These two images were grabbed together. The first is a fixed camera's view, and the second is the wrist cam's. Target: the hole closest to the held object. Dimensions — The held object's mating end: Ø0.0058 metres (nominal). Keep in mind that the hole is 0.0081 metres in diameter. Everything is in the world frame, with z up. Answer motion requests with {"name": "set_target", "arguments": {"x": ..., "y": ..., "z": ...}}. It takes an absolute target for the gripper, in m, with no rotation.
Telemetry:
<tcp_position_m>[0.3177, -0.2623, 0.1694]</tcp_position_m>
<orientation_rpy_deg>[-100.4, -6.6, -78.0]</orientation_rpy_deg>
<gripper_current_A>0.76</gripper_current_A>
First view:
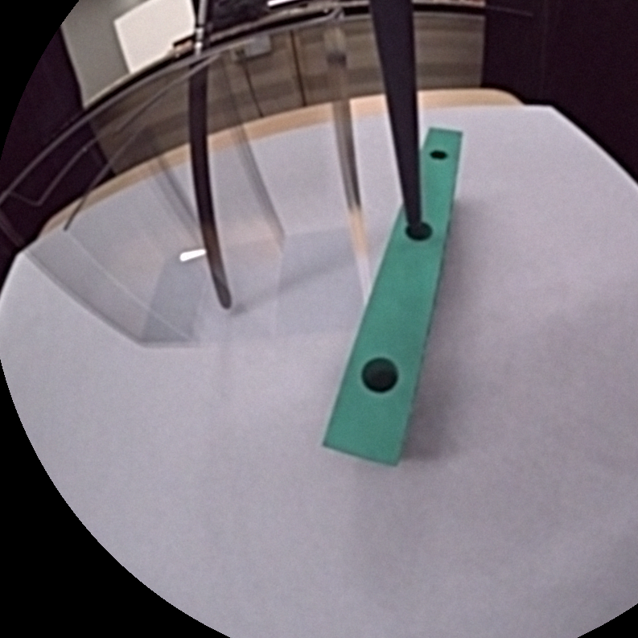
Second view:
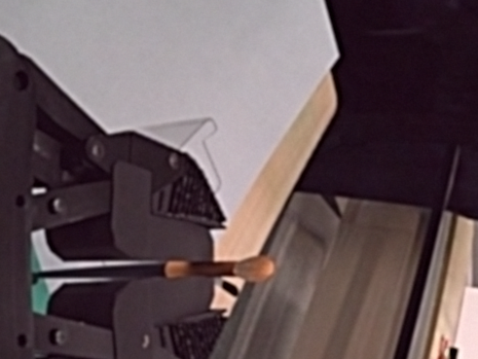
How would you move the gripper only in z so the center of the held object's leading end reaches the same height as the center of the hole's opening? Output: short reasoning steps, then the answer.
Now at [0.3177, -0.2623, 0.1694]
Move by [0.0000, 0.0000, -0.0050]
x: 0.3177 + 0.0000 = 0.3177
y: -0.2623 + 0.0000 = -0.2623
z: 0.1694 - 0.0050 = 0.1644
Final answer: {"name": "set_target", "arguments": {"x": 0.3177, "y": -0.2623, "z": 0.1644}}
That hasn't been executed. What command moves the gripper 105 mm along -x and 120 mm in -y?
{"name": "set_target", "arguments": {"x": 0.2127, "y": -0.3823, "z": 0.1694}}
